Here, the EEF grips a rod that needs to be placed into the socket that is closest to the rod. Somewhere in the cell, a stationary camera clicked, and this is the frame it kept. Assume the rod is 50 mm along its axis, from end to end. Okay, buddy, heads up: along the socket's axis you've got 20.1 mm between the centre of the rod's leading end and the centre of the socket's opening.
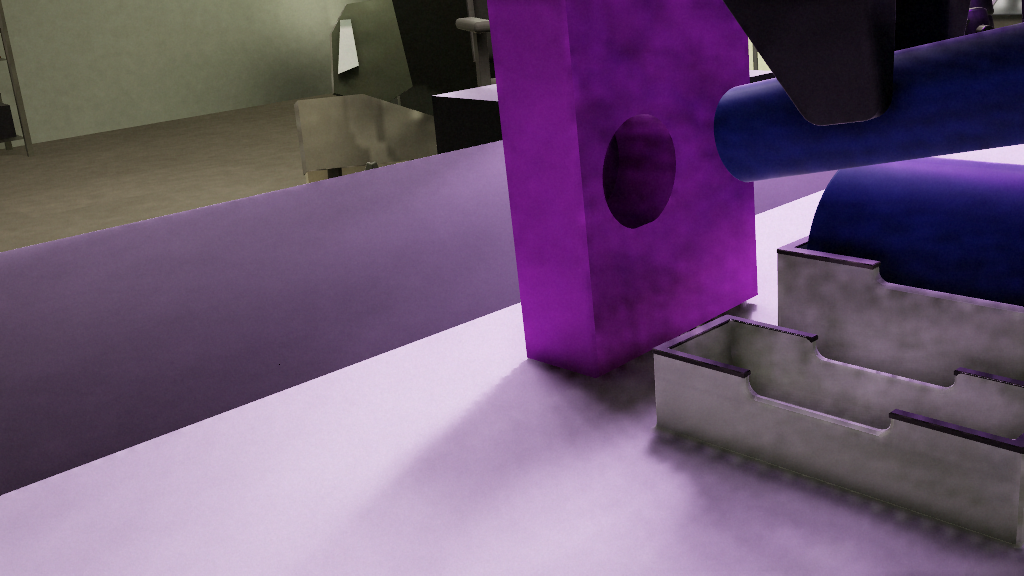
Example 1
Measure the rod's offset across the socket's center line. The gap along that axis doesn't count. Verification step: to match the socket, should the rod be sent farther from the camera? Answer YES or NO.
YES
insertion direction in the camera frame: [-0.68, -0.16, 0.71]
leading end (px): (740, 135)
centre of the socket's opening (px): (640, 171)
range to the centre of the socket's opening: 18.6 cm
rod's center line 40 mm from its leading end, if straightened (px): (1001, 155)
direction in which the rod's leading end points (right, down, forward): [-0.65, 0.04, 0.76]
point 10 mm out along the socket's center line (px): (687, 177)
